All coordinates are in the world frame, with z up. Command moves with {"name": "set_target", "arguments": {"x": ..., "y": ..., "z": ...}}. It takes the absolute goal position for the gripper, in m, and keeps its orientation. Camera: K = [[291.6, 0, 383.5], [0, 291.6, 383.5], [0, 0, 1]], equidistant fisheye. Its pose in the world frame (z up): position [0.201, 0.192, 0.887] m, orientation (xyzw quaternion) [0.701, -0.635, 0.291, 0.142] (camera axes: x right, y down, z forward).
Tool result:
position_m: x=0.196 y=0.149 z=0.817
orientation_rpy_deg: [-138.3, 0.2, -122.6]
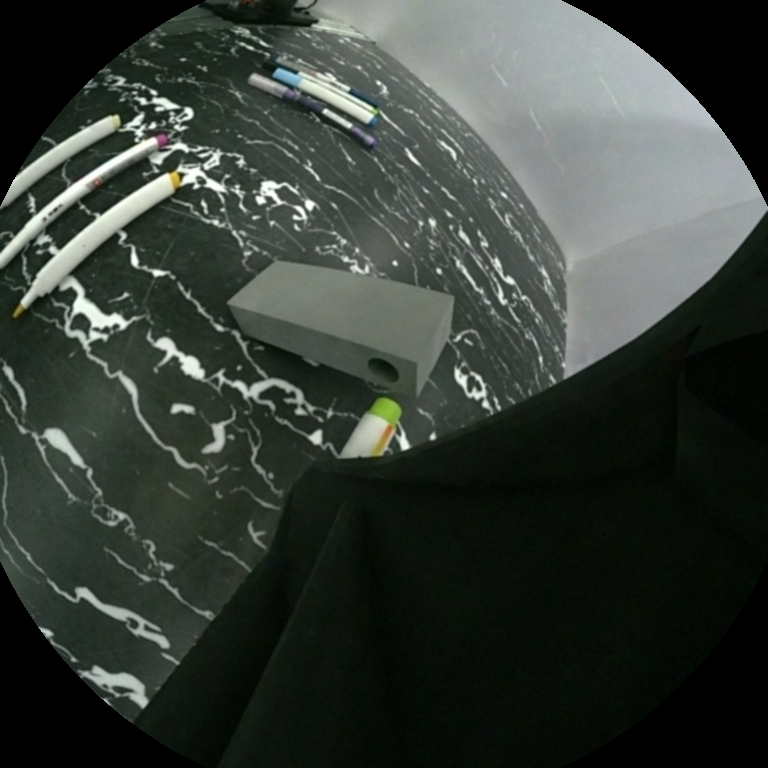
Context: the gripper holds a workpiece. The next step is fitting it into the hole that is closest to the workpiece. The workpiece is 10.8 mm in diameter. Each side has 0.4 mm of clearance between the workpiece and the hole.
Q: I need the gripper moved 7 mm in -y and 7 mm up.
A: {"name": "set_target", "arguments": {"x": 0.196, "y": 0.142, "z": 0.824}}
